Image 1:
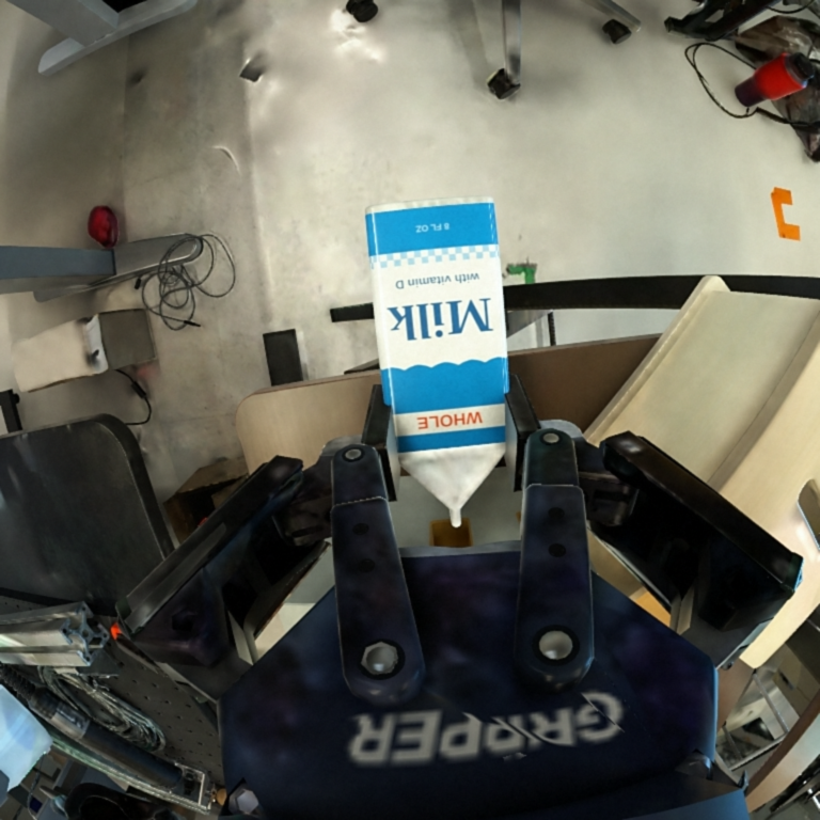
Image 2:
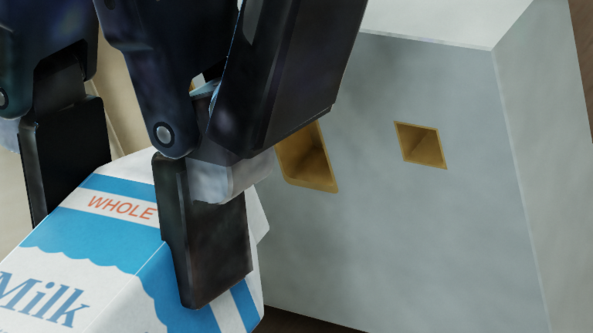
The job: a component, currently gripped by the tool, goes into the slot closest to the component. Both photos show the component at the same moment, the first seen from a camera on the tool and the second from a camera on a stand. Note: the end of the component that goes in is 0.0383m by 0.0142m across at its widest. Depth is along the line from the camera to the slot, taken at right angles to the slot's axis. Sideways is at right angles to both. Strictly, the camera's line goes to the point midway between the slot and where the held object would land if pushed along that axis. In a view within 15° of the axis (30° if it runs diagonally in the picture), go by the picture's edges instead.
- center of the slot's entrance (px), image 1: (451, 547)
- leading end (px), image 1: (452, 503)
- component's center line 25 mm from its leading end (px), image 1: (447, 442)
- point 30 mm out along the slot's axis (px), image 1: (445, 480)
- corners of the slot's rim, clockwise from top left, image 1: (431, 523), (467, 519), (475, 576), (431, 579)
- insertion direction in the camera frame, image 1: [0.12, 0.96, 0.27]
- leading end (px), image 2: (246, 170)
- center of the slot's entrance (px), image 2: (291, 120)
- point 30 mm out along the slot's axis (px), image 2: (223, 193)
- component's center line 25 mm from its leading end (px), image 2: (186, 235)
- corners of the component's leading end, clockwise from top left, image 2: (217, 109), (228, 111), (272, 228), (262, 226)
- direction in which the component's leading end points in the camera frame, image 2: [0.54, -0.61, 0.57]
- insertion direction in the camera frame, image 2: [0.54, -0.60, 0.59]
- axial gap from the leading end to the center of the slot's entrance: 18.8 mm
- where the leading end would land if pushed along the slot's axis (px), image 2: (287, 126)
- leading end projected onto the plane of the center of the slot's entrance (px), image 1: (455, 543)

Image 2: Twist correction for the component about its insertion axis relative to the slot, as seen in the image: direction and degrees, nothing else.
clockwise 1.9°

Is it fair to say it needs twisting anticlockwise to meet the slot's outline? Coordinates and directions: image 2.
No

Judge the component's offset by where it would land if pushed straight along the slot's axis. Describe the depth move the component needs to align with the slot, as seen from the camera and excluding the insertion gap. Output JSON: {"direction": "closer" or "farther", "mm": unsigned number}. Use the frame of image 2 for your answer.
{"direction": "closer", "mm": 2.8}

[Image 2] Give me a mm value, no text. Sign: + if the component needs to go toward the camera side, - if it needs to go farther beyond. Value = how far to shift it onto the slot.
2.8

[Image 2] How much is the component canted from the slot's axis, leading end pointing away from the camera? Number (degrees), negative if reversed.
-1.1

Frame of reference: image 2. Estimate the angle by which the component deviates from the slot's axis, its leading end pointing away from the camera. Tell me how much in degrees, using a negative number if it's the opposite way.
-1.1

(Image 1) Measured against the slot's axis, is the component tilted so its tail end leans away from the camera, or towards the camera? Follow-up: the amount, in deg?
away, 1.0 degrees

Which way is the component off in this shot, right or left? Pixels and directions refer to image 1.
It's off to the right.

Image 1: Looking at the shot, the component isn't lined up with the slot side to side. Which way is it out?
Right
